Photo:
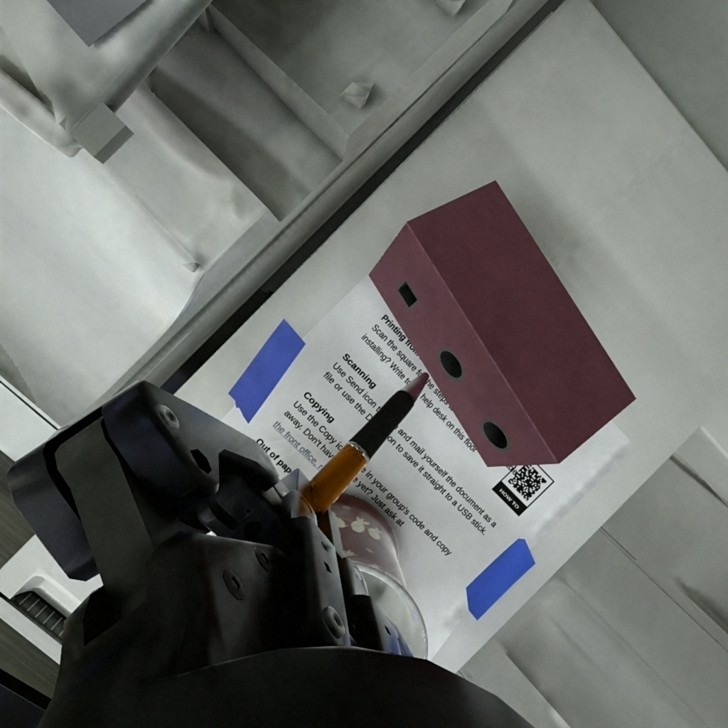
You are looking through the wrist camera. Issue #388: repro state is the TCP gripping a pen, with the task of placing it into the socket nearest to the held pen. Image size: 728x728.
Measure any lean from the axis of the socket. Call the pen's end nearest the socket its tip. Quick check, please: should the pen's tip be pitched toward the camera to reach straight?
Yes
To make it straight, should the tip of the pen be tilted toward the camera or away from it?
The tip should be tilted 13° toward the camera.
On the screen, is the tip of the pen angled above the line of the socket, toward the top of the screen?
Yes
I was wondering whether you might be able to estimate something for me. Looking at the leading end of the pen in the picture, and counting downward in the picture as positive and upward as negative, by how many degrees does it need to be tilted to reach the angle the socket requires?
+12°
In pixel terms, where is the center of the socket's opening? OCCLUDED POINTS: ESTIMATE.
[450, 364]
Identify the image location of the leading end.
[426, 374]
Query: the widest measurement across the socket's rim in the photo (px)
31
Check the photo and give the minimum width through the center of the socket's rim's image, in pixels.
16
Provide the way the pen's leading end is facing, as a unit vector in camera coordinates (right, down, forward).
[0.60, -0.57, 0.57]
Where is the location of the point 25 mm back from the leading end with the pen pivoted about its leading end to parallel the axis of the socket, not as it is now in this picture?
[385, 401]
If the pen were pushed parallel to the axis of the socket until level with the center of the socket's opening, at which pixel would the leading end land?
[448, 360]
